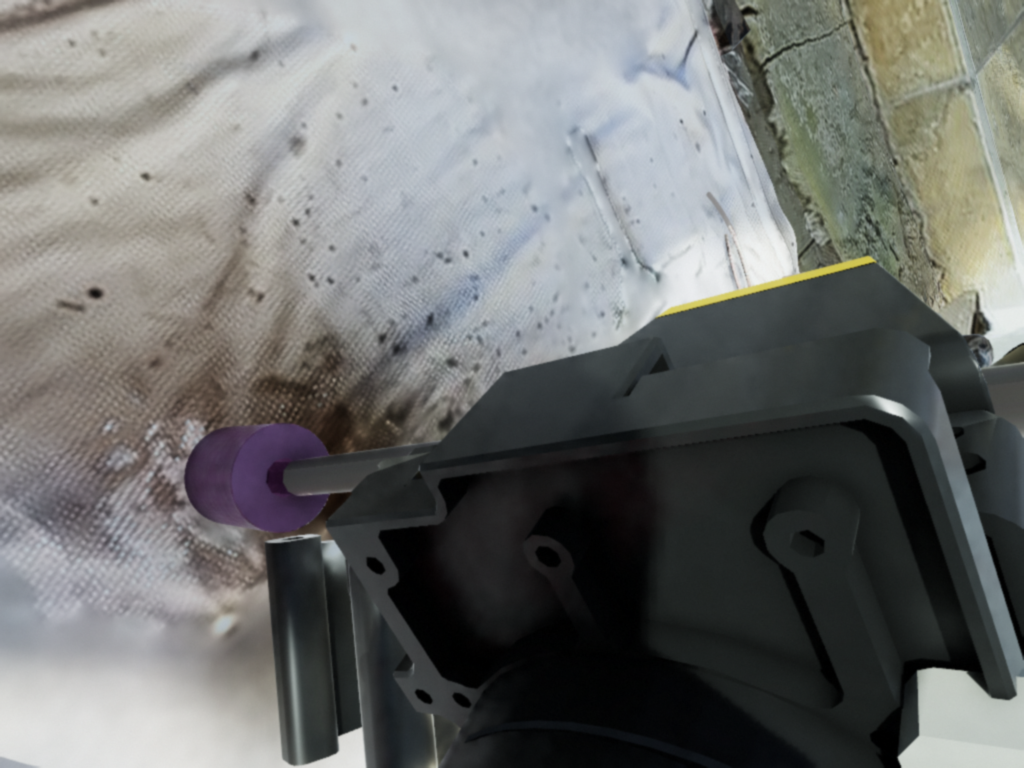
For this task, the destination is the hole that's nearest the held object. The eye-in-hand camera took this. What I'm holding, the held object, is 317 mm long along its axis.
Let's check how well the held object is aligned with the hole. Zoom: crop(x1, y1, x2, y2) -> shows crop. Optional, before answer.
crop(250, 420, 390, 560)
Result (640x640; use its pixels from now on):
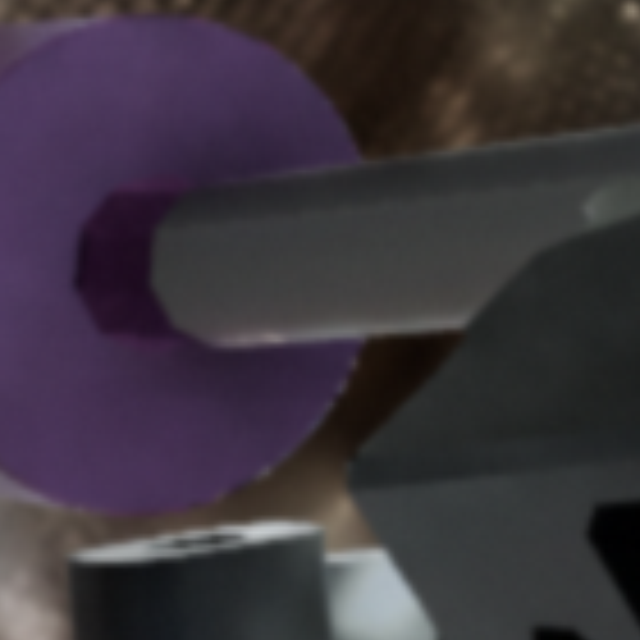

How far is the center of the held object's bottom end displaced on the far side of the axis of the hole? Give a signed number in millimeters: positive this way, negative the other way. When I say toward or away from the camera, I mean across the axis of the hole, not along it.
+3

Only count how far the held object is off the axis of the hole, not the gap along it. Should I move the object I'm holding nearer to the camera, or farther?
I should move it nearer.

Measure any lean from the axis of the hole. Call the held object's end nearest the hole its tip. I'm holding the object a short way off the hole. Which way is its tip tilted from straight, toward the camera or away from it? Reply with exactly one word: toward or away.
toward

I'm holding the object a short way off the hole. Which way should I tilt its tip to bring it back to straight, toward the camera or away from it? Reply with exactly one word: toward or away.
away

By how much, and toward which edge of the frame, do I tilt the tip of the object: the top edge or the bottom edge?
4° toward the top edge

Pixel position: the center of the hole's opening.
(158,263)

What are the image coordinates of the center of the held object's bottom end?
(210,263)

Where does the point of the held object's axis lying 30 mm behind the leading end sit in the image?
(464,241)

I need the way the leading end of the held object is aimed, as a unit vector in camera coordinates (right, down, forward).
[-0.74, 0.13, 0.65]

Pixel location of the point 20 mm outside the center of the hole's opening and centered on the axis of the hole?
(290,269)

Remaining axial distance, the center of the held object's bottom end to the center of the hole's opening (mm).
2 mm

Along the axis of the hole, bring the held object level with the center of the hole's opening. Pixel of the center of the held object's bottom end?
(195,263)
